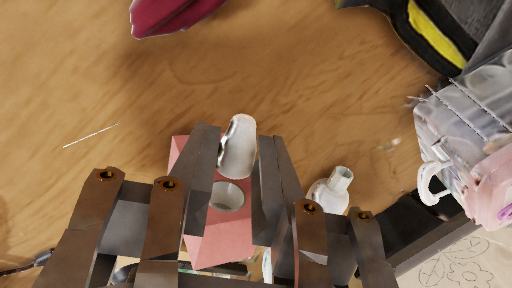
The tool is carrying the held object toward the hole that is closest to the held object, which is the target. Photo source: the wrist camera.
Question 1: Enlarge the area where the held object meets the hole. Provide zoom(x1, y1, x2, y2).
zoom(180, 100, 320, 240)
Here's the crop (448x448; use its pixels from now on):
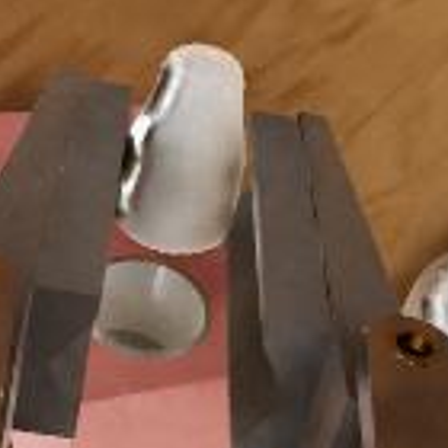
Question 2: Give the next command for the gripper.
Swing the held object's rear end 6° nearer to the camera, pivoting on its leading end. Move the held object 3.3 mm nearer to the camera. Then slide it straight in.
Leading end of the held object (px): x=168, y=221
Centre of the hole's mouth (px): x=144, y=305
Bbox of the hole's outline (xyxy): [83, 260, 205, 352]
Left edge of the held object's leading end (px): x=110, y=205
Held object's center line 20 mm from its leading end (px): x=195, y=116
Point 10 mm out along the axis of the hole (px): x=157, y=263
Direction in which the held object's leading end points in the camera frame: [-0.24, 0.83, 0.50]
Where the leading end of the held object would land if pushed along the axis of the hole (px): x=147, y=291
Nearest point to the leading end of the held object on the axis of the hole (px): x=165, y=234
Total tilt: 6°
